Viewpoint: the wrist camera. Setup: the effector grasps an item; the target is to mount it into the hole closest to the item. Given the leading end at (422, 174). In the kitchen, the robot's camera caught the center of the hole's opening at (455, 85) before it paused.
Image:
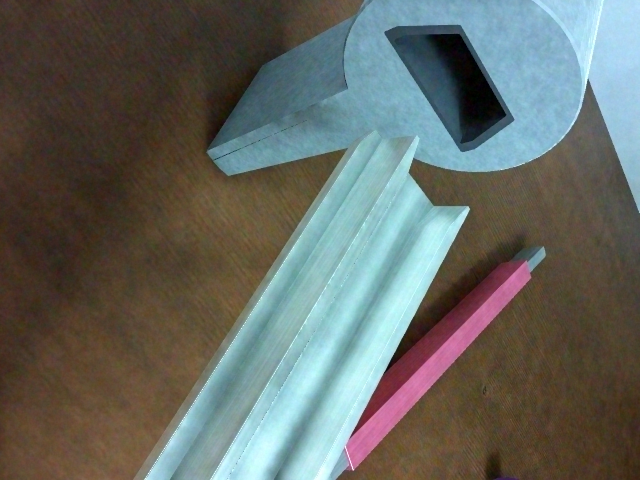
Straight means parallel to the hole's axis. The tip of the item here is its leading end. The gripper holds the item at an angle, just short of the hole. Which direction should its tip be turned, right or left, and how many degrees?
Left, 8 degrees
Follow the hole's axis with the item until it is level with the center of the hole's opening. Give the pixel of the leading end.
(455, 86)
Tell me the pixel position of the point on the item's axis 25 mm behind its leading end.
(366, 271)
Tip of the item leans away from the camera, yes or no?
No
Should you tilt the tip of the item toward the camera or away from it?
away
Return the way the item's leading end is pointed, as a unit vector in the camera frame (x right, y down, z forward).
[0.49, -0.78, 0.39]
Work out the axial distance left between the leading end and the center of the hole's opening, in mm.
29
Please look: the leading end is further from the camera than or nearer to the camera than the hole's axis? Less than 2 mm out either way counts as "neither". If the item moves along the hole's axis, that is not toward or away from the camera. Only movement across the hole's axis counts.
neither
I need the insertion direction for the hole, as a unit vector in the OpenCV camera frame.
[0.35, -0.75, 0.56]
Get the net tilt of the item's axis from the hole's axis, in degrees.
13
